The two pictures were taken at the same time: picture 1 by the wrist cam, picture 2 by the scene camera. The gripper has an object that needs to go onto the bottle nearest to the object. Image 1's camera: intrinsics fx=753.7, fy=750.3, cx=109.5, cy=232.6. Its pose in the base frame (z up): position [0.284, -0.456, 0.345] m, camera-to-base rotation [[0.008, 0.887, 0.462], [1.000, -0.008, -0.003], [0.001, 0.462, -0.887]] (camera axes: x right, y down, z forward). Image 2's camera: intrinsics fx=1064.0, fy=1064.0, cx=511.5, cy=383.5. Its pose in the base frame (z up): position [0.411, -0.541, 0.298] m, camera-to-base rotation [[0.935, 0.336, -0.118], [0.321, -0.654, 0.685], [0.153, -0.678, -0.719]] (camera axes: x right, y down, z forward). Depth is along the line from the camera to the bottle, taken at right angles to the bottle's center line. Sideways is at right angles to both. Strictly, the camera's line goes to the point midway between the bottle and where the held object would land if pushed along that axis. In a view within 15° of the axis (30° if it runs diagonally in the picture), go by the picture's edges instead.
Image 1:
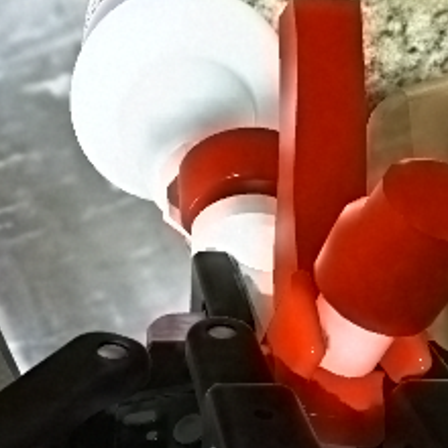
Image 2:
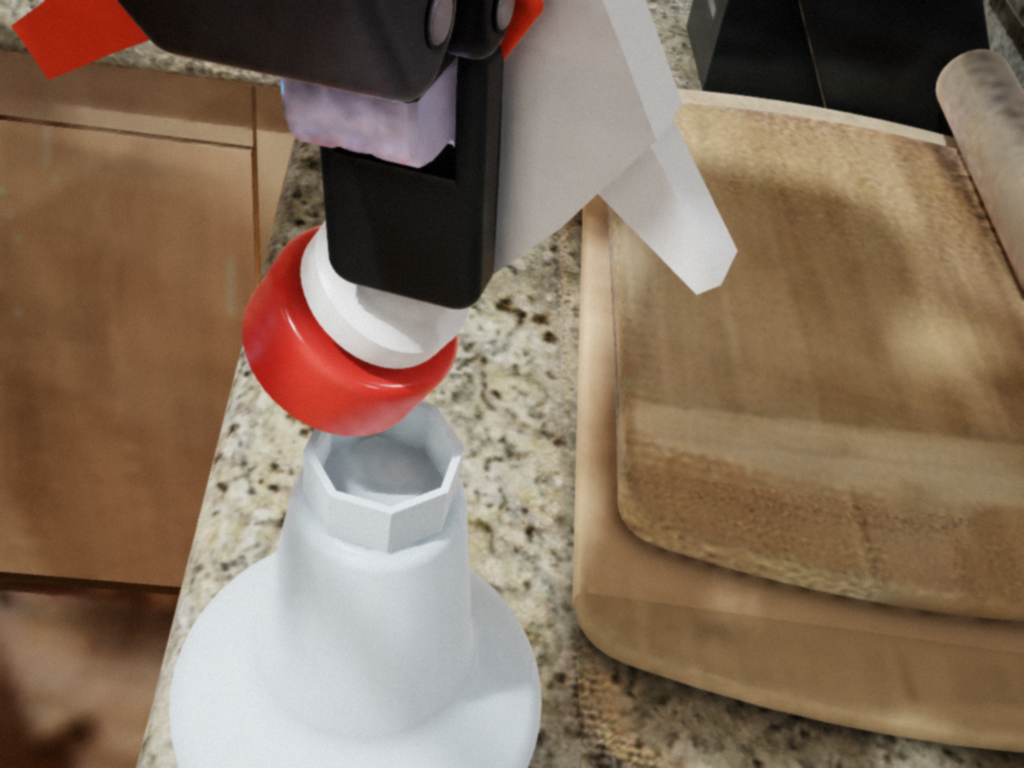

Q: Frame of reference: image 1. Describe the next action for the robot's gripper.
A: Swing the object's tail end 9.5° to the right and 23.3° nearer to the camera, pivoting on its leading end. Shift the object 11 mm to the left and 10 mm further from the camera. Then push it straight on.
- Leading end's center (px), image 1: [242, 173]
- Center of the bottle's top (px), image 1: [208, 198]
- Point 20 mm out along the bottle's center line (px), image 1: [218, 231]
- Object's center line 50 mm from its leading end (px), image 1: [264, 346]
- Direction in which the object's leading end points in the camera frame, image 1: [0.02, -0.79, 0.61]
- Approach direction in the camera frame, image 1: [0.00, -0.46, 0.89]
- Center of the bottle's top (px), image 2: [385, 448]
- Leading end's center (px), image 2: [336, 348]
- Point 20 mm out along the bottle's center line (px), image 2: [393, 368]
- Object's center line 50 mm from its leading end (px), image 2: [486, 171]
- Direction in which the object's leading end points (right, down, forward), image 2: [-0.53, 0.46, 0.72]
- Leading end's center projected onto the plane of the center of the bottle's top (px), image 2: [333, 398]
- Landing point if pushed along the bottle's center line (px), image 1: [235, 155]
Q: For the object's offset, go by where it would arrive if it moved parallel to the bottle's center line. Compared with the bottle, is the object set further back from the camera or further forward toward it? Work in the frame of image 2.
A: Further back
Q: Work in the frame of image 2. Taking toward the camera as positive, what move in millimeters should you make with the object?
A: 11 mm
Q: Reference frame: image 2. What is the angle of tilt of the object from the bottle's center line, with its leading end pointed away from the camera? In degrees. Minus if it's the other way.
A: 10.8
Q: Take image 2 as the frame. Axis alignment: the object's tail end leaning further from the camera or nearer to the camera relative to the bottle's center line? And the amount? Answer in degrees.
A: Nearer, 10.8°
